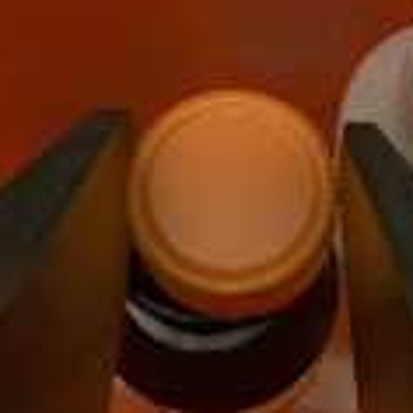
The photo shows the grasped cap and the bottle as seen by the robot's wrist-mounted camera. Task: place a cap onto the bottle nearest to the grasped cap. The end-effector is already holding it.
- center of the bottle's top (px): [200, 239]
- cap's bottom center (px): [235, 216]
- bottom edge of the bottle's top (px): [197, 323]
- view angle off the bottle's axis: 13°
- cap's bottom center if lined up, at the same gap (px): [199, 236]
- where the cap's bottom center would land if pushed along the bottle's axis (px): [236, 219]

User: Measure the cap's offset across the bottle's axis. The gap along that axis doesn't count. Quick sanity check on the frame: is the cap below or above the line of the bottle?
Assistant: Above

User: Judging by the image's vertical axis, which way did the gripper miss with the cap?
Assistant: Up

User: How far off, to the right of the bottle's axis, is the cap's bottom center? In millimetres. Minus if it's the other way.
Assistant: 5

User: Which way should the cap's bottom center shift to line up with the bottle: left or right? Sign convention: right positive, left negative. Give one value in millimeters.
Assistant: -5
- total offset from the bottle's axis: 6 mm
